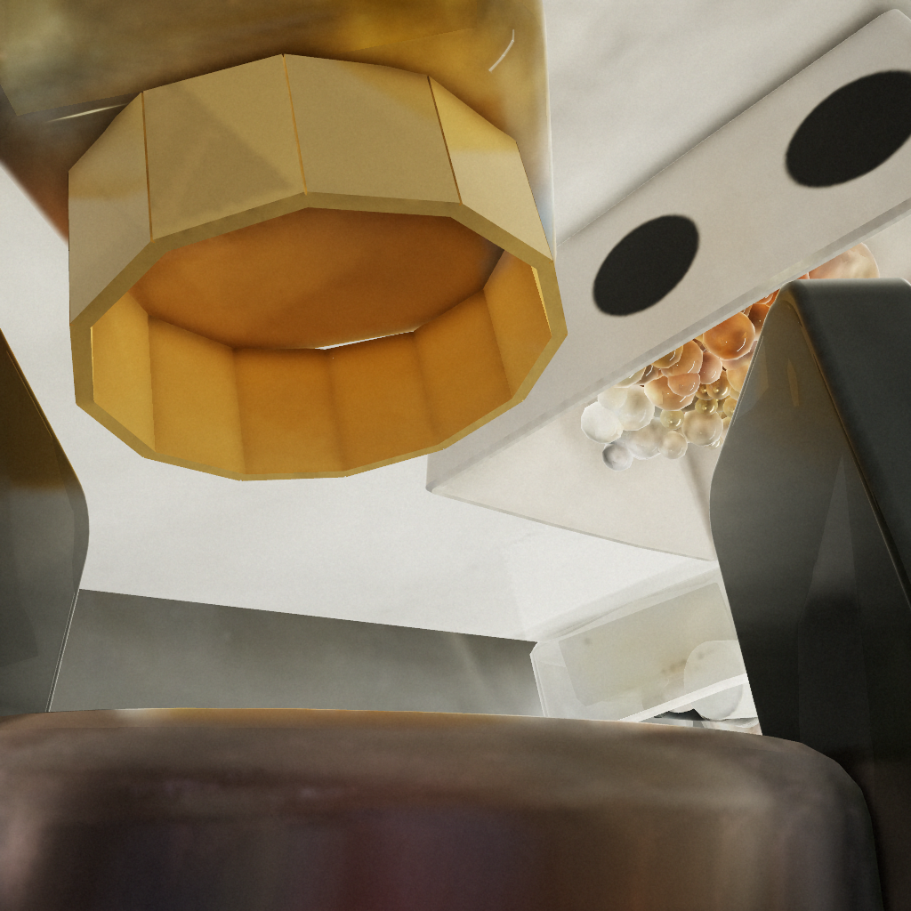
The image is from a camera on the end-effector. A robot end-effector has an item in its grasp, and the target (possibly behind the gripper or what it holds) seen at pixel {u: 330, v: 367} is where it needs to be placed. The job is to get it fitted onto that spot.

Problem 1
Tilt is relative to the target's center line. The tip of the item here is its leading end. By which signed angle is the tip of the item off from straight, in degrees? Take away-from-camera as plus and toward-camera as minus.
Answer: -6.8°

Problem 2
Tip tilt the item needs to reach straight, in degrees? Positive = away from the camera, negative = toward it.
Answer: +6.8°

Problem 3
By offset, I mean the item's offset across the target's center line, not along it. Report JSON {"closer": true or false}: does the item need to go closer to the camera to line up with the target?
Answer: {"closer": false}

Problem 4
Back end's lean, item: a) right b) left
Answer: b

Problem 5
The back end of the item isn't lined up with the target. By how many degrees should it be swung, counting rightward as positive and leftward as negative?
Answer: +12.2°

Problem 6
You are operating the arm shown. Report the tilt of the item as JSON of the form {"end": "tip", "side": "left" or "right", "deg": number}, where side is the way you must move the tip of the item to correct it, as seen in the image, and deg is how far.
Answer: {"end": "tip", "side": "left", "deg": 12.2}
